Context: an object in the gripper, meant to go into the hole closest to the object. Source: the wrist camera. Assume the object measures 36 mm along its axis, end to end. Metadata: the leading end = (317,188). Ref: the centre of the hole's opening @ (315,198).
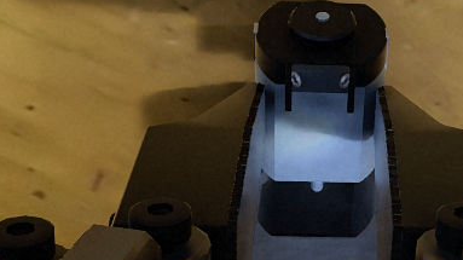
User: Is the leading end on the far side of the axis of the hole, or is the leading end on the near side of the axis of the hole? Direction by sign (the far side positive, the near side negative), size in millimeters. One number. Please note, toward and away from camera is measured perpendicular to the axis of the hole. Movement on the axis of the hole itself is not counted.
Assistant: 0
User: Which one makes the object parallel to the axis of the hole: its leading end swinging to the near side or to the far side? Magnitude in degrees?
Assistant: Far side, 8°
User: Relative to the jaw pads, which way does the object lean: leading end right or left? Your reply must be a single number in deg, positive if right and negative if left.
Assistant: 0
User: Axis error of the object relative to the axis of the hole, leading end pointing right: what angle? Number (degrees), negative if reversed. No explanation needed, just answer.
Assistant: 0
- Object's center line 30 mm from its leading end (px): (321,48)
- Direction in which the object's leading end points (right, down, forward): [-0.11, 0.78, 0.62]
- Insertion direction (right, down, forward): [-0.12, 0.68, 0.72]
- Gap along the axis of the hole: 2 mm
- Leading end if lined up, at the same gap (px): (315,189)
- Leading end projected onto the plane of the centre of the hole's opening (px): (316,196)
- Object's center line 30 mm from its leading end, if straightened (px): (322,67)
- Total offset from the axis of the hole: 0 mm
